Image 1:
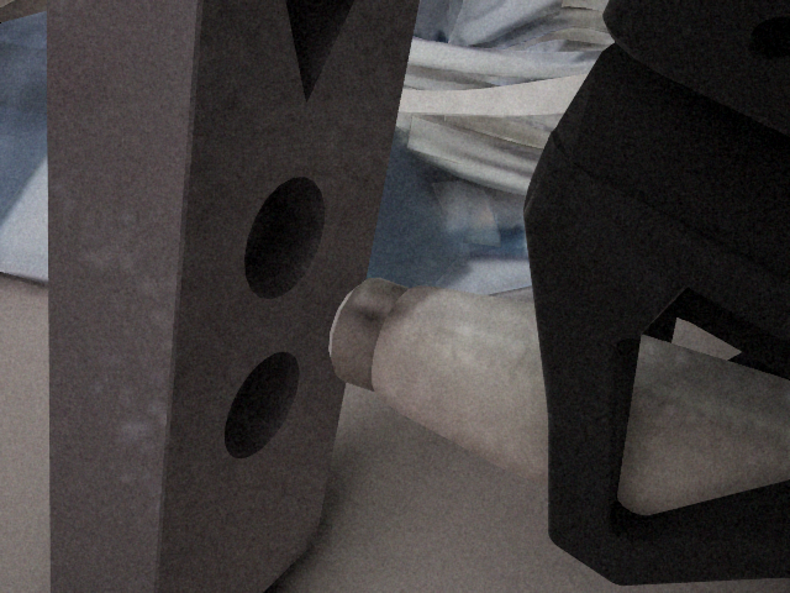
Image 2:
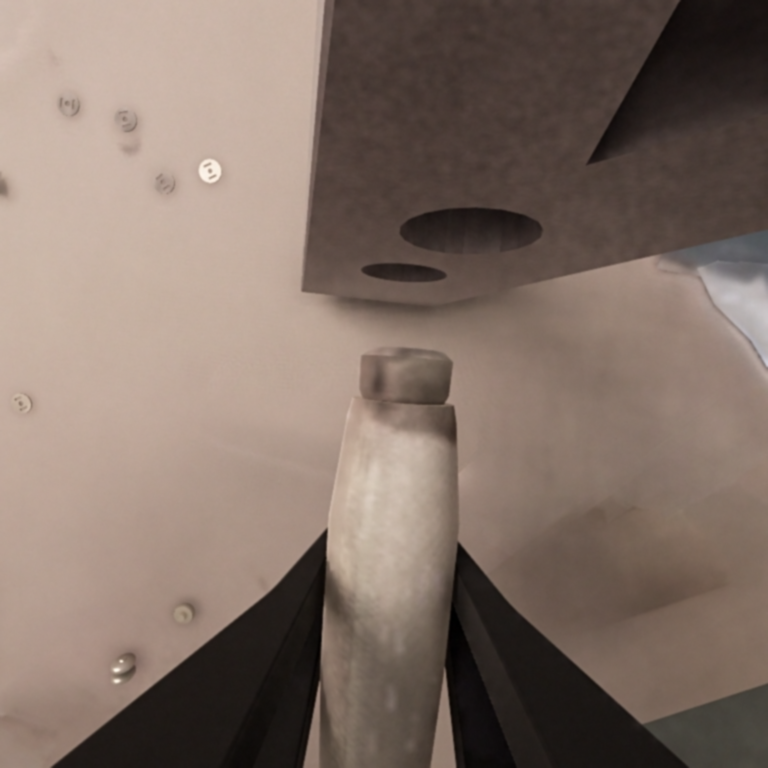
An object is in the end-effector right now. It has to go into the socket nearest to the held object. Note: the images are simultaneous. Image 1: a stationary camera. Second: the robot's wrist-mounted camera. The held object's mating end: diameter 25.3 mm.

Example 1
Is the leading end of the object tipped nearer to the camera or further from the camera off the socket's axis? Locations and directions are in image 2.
further
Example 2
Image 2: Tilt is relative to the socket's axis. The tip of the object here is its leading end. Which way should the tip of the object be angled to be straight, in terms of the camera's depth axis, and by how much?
Toward the camera, 6°
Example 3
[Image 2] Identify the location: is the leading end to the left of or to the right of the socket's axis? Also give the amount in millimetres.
left, 11.3 mm
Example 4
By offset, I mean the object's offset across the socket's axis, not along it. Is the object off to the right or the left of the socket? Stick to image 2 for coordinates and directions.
It's off to the left.
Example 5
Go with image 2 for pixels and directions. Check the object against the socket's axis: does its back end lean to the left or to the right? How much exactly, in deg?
right, 1°
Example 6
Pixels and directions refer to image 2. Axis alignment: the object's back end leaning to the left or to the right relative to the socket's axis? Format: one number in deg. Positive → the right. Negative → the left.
1
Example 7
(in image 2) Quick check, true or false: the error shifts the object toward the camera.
False
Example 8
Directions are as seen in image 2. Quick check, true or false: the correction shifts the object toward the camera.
True
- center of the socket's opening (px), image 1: [287, 239]
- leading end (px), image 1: [354, 326]
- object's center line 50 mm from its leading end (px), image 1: [588, 407]
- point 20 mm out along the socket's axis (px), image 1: [360, 268]
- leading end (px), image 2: [406, 351]
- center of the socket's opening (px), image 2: [467, 235]
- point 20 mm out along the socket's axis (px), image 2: [458, 330]
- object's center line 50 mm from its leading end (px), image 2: [390, 556]
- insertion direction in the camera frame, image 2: [0.08, -0.99, -0.12]
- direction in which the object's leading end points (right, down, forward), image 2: [0.08, -1.00, -0.02]
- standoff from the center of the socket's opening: 25.5 mm
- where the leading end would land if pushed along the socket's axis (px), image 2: [416, 241]
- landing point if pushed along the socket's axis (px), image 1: [259, 284]
